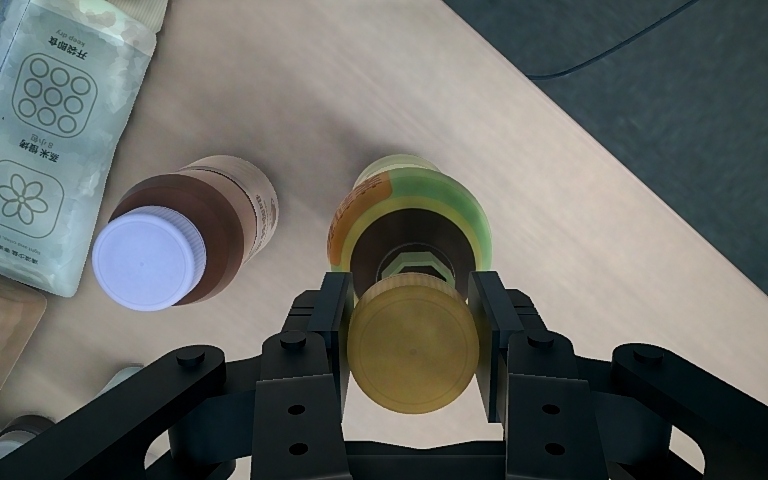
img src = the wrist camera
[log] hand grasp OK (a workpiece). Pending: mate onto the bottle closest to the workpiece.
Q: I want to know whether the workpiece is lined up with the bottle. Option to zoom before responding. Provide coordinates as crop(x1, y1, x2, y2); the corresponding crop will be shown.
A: crop(290, 180, 590, 480)
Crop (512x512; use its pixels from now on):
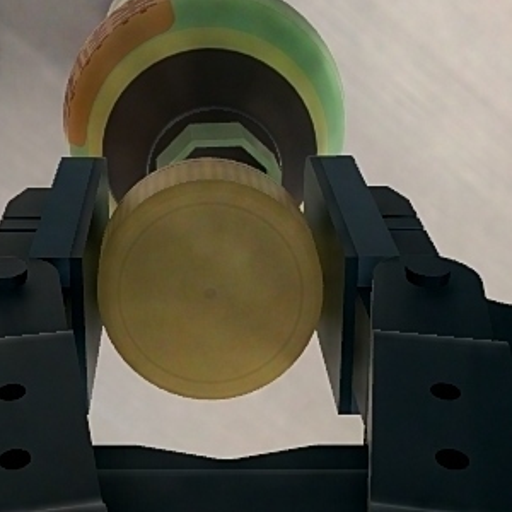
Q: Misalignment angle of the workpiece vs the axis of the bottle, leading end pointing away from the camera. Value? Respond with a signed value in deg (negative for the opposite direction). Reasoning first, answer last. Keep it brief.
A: Leading end at x=207, y=262
10 mm back along its center line: x=209, y=280
If it were straight, that would be at x=211, y=289
The difference has a component of 8.8 px toward the camera
At about 6.71 px/mm, that's 8.8 / 6.71 = 1.3 mm
Its tail end leans asin(1.3 / 10) = 7° that way, so its leading end points away from the camera
Answer: 7
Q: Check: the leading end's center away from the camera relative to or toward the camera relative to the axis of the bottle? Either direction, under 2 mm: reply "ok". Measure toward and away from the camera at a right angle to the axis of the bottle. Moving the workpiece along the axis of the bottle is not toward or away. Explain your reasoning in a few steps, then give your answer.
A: Leading end at x=207, y=262, bottle at x=219, y=198
Gap along the axis ≈ 51.0 mm
Pushed straight on, it lands at x=193, y=164
Its miss has a component of 38.7 px toward the camera
Scale that way ≈ 4.84 px/mm
Offset = 38.7 / 4.84 = 8.0 mm
Answer: Toward
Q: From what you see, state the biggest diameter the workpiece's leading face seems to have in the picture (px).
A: 214 px
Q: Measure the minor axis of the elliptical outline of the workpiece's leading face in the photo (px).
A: 208 px
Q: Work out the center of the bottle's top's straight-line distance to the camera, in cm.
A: 20.6 cm
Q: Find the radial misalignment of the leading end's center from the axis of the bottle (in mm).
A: 8.9 mm
